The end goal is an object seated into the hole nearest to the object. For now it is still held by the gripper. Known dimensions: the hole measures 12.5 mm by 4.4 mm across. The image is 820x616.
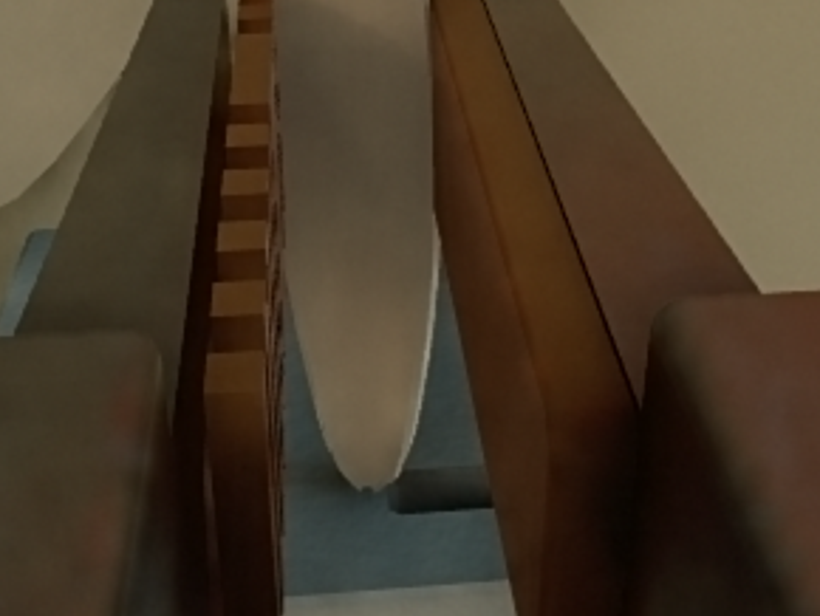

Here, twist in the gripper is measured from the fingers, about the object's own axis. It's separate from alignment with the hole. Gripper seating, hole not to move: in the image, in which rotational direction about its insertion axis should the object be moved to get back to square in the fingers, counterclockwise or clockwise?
Counterclockwise
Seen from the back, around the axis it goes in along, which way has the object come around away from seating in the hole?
Clockwise
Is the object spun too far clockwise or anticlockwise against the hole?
clockwise
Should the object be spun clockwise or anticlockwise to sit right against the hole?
anticlockwise
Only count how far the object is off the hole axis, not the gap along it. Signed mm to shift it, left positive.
-7.3 mm
